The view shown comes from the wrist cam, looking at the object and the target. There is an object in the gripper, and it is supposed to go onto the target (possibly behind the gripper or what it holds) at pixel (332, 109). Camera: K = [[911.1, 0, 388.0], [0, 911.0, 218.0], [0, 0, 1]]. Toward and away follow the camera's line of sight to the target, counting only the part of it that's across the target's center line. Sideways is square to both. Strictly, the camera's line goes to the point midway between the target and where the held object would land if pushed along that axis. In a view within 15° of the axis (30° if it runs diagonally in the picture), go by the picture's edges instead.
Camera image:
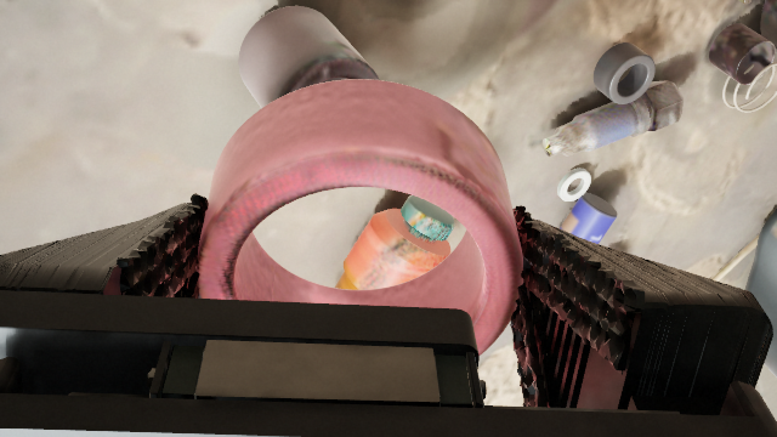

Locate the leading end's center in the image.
(359, 205)

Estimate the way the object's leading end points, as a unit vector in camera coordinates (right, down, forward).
[-0.03, -0.63, 0.78]

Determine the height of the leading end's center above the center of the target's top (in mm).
18.8 mm

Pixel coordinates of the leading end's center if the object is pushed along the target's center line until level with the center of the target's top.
(328, 162)

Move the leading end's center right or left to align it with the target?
Right

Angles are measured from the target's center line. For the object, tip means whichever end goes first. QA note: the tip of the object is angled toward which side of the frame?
Right

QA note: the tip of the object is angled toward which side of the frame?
Right

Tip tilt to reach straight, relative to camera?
14.0° toward the camera.

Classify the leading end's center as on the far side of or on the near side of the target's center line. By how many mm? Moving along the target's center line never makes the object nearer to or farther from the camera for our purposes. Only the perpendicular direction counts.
Far side, 12.8 mm

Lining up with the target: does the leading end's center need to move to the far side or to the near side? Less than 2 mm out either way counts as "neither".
Near side
